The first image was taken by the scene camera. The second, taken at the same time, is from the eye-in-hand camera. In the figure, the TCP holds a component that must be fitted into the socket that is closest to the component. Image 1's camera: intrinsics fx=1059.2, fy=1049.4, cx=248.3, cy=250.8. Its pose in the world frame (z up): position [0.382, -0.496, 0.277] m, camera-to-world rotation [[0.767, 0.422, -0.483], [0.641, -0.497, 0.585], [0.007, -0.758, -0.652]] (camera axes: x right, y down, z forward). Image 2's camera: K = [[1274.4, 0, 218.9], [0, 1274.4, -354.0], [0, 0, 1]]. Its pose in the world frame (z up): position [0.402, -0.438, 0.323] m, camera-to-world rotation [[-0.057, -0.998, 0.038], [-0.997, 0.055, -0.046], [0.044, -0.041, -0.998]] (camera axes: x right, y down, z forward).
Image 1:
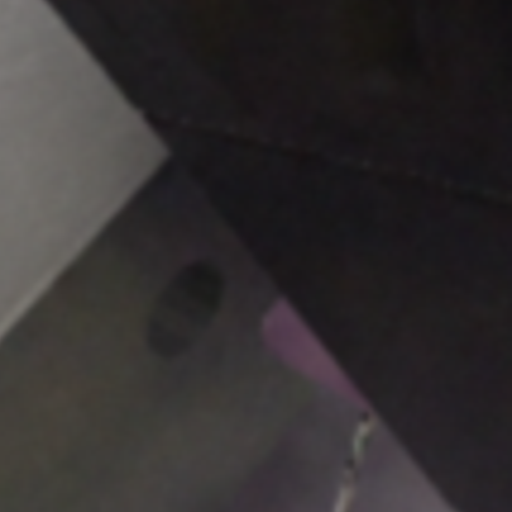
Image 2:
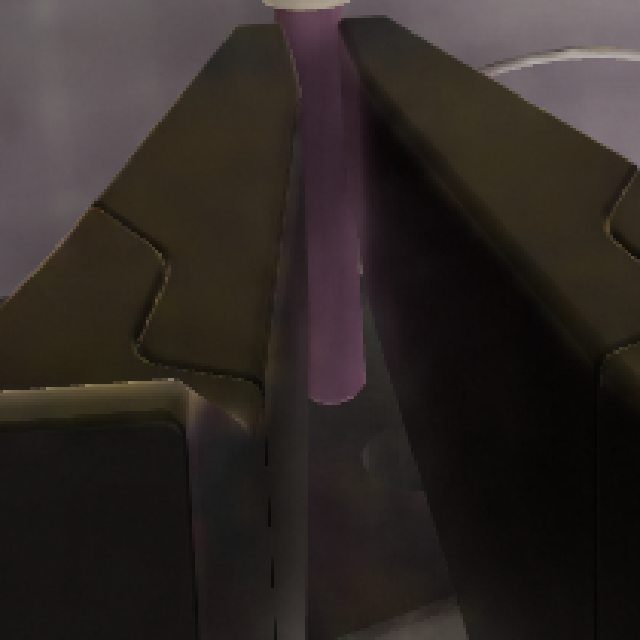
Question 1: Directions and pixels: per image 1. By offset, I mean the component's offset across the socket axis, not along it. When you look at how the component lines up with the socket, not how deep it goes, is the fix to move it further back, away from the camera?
No
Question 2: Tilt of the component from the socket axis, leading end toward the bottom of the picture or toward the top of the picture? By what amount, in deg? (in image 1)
0.6° down
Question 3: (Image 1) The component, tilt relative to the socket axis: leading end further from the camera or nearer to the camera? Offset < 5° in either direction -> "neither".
neither
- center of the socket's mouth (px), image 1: (186, 309)
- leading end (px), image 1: (278, 318)
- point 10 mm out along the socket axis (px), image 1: (290, 372)
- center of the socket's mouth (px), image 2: (415, 457)
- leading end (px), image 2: (331, 390)
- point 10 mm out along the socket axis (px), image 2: (407, 327)
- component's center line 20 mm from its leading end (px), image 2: (316, 139)
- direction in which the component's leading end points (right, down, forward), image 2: [0.06, 1.00, -0.02]
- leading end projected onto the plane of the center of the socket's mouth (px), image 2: (334, 442)
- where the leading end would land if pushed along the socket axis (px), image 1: (238, 295)
